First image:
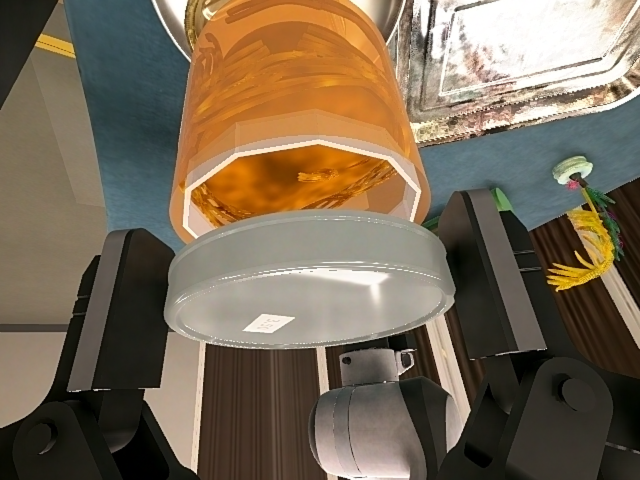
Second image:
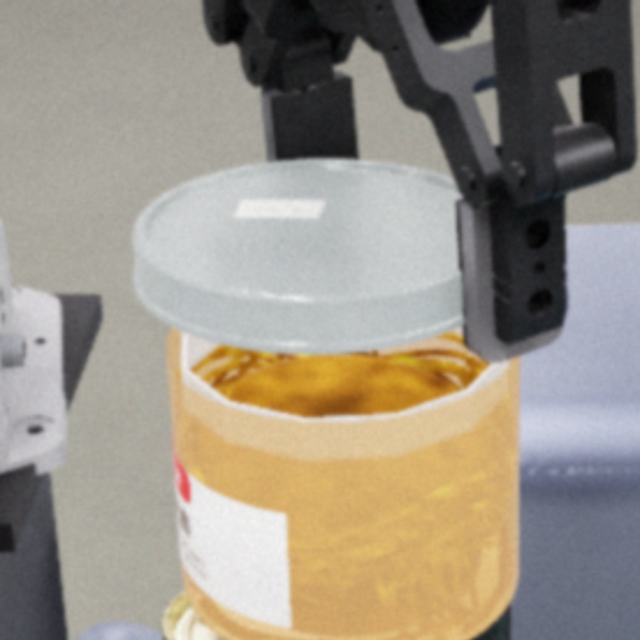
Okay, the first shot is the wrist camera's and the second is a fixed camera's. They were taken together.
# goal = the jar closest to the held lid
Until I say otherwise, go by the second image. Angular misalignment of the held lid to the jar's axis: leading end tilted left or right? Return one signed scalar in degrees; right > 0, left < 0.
-1

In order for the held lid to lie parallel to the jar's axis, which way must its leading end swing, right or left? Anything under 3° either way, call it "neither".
neither

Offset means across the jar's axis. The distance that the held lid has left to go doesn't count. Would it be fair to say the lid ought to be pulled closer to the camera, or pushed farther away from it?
pushed

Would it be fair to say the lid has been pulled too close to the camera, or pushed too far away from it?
pulled

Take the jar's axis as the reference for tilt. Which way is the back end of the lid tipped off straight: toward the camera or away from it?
The back end is tipped away from the camera.

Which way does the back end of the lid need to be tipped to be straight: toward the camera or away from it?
The back end needs to be tipped toward the camera.
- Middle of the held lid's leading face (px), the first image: (311, 282)
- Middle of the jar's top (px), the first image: (304, 225)
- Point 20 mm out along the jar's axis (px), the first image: (308, 280)
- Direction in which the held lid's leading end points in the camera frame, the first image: [-0.08, -0.87, 0.49]
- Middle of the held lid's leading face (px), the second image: (318, 275)
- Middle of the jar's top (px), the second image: (341, 341)
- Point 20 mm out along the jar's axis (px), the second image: (339, 263)
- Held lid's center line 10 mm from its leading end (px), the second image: (318, 234)
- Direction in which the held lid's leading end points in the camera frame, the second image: [0.04, 0.89, 0.46]
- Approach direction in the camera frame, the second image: [0.07, 0.87, 0.48]
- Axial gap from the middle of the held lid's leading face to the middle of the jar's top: 18.7 mm
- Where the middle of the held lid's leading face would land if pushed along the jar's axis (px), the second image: (320, 347)
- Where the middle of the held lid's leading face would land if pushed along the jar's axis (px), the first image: (306, 233)

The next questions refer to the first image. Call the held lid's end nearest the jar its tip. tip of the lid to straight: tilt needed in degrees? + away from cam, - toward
-2°

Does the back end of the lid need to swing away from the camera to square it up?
Yes

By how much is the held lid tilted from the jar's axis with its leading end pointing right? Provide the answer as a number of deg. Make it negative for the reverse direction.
1
